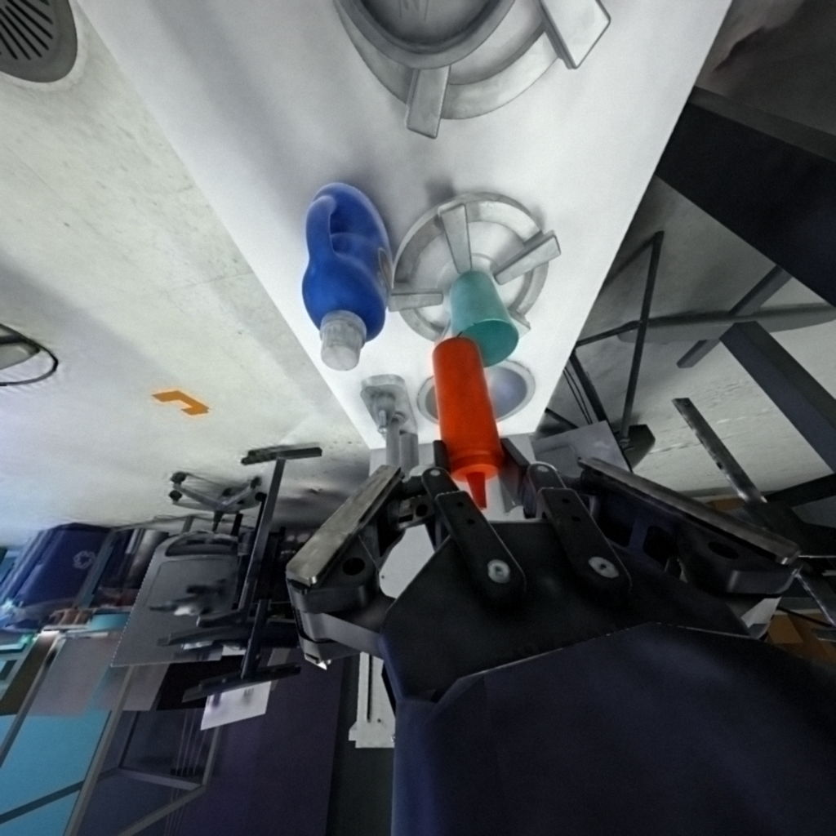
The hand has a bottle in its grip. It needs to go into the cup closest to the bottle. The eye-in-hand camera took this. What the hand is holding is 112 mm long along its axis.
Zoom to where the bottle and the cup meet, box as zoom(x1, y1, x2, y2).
zoom(330, 250, 610, 530)
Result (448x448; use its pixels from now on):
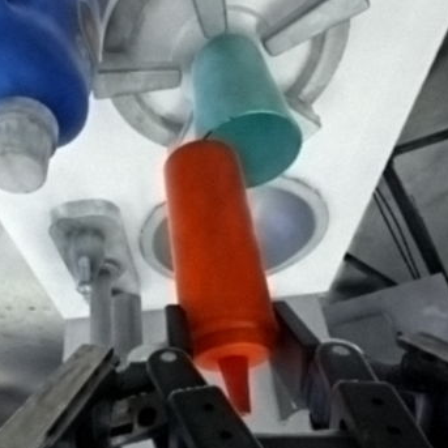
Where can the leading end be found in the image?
(200, 167)
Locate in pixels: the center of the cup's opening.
(247, 154)
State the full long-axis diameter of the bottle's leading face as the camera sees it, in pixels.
77 px
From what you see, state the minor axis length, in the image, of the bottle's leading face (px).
54 px
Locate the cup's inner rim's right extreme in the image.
(300, 141)
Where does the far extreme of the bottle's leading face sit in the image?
(207, 192)
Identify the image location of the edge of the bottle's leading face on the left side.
(163, 176)
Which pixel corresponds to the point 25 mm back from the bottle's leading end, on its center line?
(207, 209)
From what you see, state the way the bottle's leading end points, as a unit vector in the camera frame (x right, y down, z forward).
[-0.05, -0.84, 0.54]
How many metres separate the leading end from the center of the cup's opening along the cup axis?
0.0047 m
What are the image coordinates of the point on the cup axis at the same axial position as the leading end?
(249, 161)
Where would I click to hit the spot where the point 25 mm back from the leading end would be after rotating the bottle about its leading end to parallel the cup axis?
(207, 210)
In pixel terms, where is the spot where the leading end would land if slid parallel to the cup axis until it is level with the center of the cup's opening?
(199, 160)
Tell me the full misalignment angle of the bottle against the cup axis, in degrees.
1 degree
